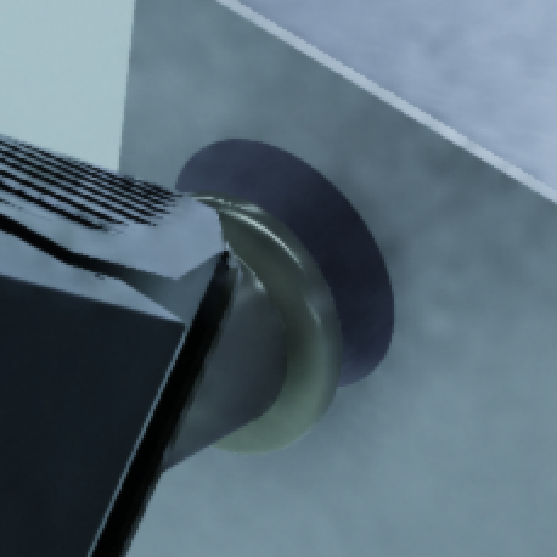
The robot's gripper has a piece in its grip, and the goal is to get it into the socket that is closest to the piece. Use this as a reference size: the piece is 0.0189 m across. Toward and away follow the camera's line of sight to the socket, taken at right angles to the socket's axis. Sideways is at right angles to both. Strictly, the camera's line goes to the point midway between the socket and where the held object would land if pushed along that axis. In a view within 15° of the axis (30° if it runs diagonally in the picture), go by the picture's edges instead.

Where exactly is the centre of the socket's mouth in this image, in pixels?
[279, 267]
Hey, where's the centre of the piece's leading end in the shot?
[236, 319]
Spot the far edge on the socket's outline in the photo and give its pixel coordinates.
[212, 319]
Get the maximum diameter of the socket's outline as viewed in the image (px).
281 px
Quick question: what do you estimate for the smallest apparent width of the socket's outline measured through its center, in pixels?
180 px
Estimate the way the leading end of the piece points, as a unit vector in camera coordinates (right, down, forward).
[0.52, -0.36, 0.78]
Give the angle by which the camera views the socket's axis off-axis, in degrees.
49.8 degrees
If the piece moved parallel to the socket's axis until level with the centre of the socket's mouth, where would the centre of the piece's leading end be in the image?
[278, 286]
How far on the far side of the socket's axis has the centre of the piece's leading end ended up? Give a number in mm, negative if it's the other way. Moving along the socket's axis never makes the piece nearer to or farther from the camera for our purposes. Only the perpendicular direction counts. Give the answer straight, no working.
1.4
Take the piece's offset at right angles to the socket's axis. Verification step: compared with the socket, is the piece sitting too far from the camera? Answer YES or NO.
YES
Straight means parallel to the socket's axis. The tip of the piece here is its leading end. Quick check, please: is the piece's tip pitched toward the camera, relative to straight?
No
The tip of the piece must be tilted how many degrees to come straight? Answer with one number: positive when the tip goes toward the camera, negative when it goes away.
+8.0°
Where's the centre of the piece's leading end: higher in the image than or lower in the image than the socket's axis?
Lower
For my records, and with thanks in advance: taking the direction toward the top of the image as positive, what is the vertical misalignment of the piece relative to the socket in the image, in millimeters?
-1.0 mm
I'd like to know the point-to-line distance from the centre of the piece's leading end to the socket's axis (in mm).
1.8 mm
